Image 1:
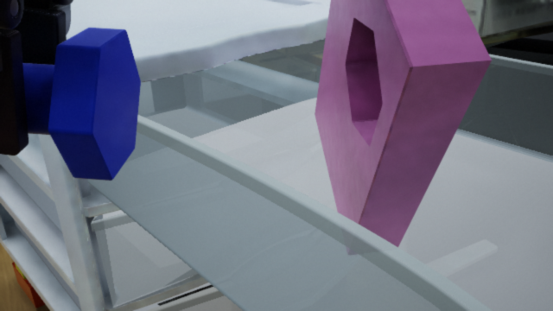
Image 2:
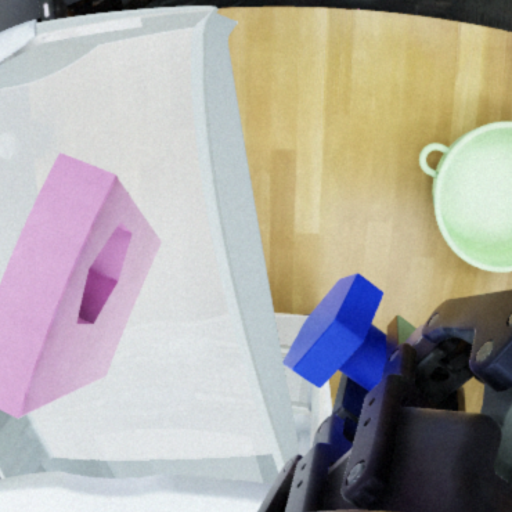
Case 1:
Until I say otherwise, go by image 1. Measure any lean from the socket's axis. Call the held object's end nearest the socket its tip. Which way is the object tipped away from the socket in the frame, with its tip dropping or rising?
dropping

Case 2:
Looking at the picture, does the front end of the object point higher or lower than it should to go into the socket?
lower

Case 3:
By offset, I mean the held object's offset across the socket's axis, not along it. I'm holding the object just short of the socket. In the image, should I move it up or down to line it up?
up

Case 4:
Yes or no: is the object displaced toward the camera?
Yes

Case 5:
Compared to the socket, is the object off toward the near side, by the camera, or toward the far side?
Toward the near side, 24 mm.

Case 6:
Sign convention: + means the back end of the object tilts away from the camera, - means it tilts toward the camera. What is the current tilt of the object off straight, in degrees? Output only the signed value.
+9
